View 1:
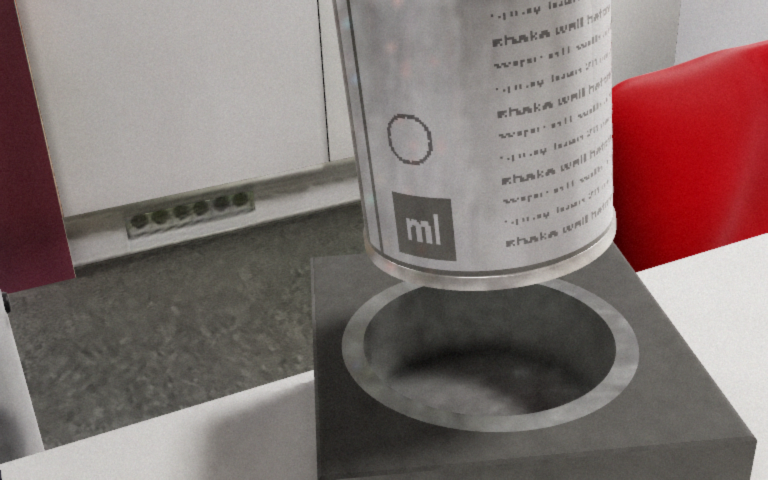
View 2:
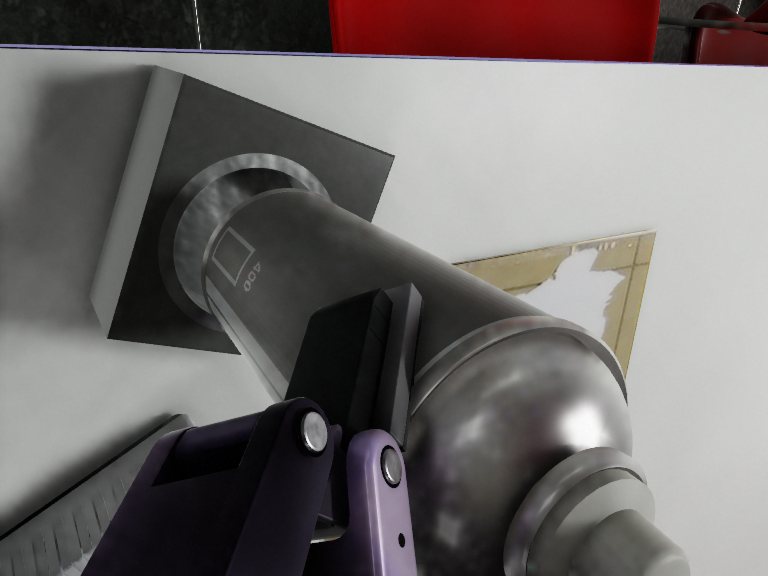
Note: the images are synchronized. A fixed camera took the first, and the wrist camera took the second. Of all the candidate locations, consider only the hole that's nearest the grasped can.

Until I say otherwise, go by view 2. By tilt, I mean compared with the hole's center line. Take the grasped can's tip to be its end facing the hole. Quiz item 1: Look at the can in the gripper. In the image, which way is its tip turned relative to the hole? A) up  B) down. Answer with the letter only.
B

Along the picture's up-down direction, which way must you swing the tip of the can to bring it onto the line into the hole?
Upward

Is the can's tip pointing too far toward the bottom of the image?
Yes

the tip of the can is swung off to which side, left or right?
right

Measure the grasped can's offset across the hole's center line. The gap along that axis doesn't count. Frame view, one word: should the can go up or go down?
down

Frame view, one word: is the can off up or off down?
up

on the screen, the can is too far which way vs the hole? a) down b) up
b
